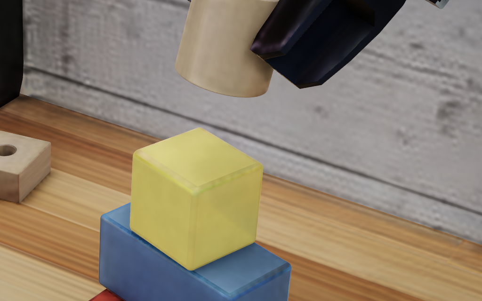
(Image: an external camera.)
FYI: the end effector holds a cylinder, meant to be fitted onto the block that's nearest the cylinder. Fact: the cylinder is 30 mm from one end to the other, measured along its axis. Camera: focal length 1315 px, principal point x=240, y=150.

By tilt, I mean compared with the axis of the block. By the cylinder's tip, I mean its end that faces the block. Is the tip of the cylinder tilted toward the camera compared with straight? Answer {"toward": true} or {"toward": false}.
{"toward": true}

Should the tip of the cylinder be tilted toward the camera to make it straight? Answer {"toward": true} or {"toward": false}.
{"toward": false}

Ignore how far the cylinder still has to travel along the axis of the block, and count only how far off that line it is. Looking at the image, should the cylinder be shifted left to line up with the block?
Yes

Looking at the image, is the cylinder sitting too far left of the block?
No

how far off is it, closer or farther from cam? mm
closer, 6.0 mm

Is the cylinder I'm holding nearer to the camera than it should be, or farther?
It's nearer than it should be.
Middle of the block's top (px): x=198, y=156
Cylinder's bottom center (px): x=221, y=77
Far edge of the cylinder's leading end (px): x=221, y=61
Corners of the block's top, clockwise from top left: x=131, y=149, x=200, y=124, x=265, y=162, x=195, y=190
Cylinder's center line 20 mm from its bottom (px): x=238, y=14
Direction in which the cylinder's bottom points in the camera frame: [-0.25, 0.89, 0.38]
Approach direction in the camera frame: [-0.08, 0.87, 0.49]
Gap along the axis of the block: 30.3 mm
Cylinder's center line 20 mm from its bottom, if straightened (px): x=226, y=15
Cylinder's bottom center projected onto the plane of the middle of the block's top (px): x=214, y=167
